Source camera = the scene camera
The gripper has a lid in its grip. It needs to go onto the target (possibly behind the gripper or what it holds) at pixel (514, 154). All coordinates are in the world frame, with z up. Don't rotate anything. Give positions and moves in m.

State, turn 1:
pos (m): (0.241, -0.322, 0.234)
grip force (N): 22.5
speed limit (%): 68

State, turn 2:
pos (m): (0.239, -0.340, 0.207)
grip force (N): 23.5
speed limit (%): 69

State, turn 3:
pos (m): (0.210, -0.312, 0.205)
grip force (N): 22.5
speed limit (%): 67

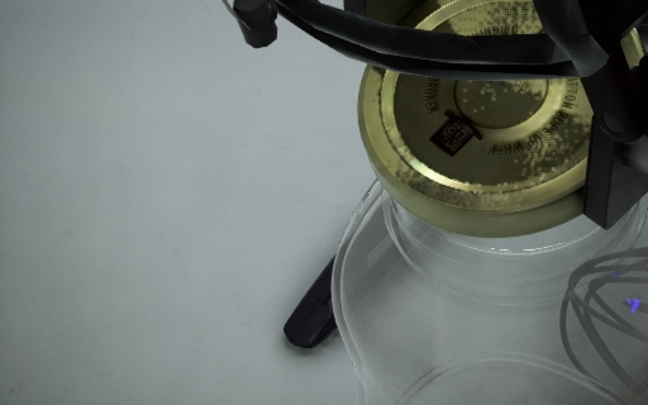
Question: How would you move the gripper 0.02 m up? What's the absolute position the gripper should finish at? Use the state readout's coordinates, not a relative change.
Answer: (0.210, -0.312, 0.225)
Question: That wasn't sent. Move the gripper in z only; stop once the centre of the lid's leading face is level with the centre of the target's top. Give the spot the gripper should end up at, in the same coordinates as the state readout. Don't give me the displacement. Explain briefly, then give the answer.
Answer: Now at (0.210, -0.312, 0.205)
Move by (0.000, 0.000, -0.010)
x: 0.210 + 0.000 = 0.210
y: -0.312 + 0.000 = -0.312
z: 0.205 - 0.010 = 0.195
=> (0.210, -0.312, 0.195)
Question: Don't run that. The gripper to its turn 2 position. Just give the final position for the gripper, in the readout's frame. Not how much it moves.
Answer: (0.239, -0.340, 0.207)
